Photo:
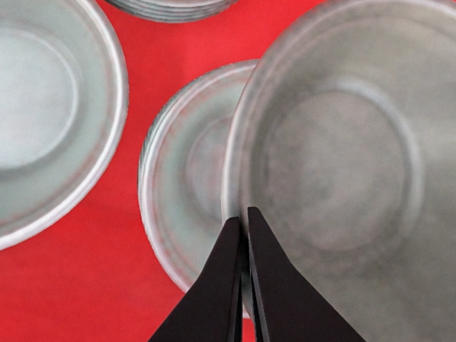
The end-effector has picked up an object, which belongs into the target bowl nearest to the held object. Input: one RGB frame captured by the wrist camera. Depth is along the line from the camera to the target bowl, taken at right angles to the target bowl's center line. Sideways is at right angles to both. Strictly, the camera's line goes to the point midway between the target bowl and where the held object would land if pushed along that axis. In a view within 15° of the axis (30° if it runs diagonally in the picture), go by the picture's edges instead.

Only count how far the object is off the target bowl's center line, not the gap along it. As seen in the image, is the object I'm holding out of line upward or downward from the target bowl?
upward
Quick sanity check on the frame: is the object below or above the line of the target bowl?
Above
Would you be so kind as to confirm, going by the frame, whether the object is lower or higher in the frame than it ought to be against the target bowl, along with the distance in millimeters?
Higher, 19.4 mm
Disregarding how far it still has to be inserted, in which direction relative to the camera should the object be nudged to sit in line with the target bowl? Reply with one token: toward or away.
toward
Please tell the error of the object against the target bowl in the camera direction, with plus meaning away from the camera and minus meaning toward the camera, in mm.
+14.7 mm
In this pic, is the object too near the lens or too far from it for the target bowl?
Too far
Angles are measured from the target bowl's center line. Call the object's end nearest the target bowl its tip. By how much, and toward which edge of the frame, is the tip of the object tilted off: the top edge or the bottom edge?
2° toward the bottom edge
